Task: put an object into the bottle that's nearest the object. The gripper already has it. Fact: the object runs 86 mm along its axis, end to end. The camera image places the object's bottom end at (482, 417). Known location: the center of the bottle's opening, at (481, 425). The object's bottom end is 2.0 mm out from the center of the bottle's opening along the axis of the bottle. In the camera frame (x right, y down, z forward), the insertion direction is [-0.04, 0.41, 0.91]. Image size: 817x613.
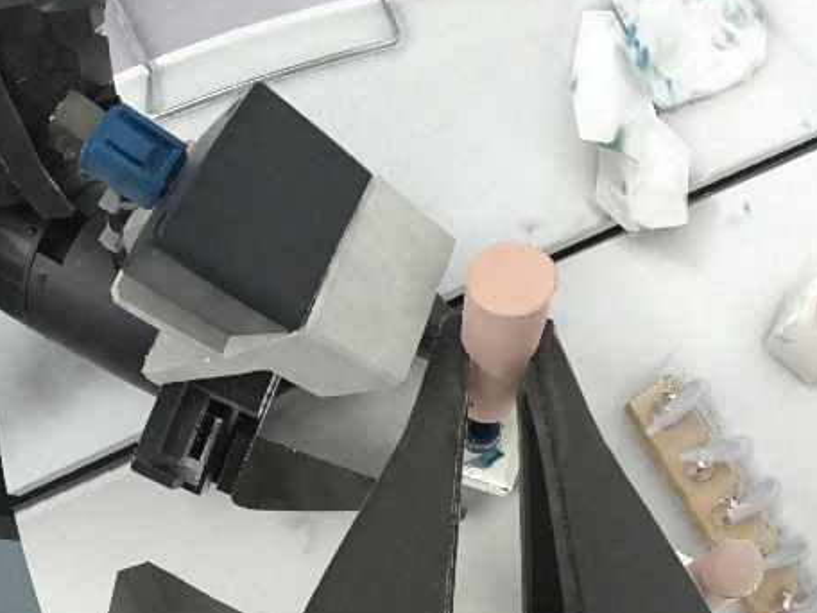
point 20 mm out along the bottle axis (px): (484, 411)
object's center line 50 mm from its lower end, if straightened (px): (492, 367)
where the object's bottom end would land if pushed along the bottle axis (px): (482, 418)
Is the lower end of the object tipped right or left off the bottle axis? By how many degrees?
left, 1°
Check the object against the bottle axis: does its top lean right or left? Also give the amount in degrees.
right, 1°
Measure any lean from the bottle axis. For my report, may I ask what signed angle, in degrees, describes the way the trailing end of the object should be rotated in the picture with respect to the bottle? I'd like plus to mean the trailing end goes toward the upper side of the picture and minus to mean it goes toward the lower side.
-2°
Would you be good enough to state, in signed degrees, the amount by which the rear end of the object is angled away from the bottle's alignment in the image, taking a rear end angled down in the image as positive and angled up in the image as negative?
-2°
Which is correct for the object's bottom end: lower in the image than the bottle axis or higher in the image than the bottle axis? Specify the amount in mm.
higher, 2 mm
